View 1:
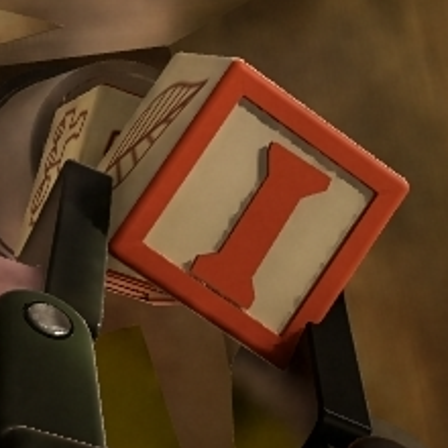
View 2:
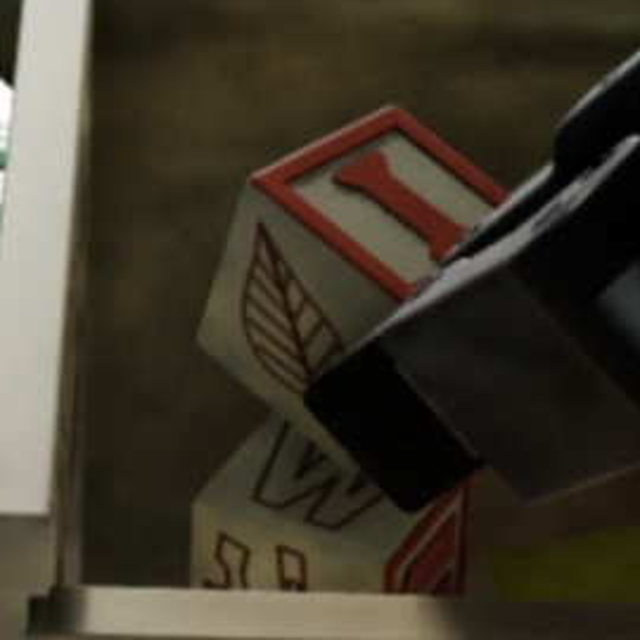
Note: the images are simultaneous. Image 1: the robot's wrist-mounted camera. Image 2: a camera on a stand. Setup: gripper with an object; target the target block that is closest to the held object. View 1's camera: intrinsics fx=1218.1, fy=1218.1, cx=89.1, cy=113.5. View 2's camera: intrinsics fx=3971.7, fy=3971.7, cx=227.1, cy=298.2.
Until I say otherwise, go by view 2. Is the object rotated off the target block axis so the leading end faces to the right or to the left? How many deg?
12 deg left
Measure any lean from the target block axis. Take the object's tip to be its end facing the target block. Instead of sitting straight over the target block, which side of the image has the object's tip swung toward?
Left
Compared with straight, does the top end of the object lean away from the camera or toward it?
toward
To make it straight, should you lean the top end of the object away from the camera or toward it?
away
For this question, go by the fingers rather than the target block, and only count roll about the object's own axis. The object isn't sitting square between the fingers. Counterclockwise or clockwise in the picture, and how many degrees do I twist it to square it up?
Counterclockwise, 12°
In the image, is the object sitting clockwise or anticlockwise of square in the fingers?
clockwise
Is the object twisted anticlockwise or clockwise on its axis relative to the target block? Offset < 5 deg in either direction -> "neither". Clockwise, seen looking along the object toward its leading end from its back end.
clockwise
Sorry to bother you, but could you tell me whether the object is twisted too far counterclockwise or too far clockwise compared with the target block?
Clockwise
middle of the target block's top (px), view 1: [160, 193]
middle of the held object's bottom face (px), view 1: [198, 186]
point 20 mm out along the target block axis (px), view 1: [205, 183]
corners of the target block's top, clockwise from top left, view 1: [102, 79], [262, 136], [218, 308], [51, 255]
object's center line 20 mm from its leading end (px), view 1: [238, 206]
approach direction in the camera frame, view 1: [-0.28, 0.14, 0.95]
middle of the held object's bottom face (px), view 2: [344, 368]
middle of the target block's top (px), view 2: [335, 474]
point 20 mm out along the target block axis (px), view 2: [343, 354]
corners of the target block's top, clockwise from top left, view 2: [285, 388], [480, 450], [389, 565], [188, 497]
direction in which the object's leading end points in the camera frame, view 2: [-0.23, 0.73, 0.65]
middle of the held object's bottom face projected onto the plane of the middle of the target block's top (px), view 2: [337, 475]
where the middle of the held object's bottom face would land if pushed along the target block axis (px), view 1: [159, 195]
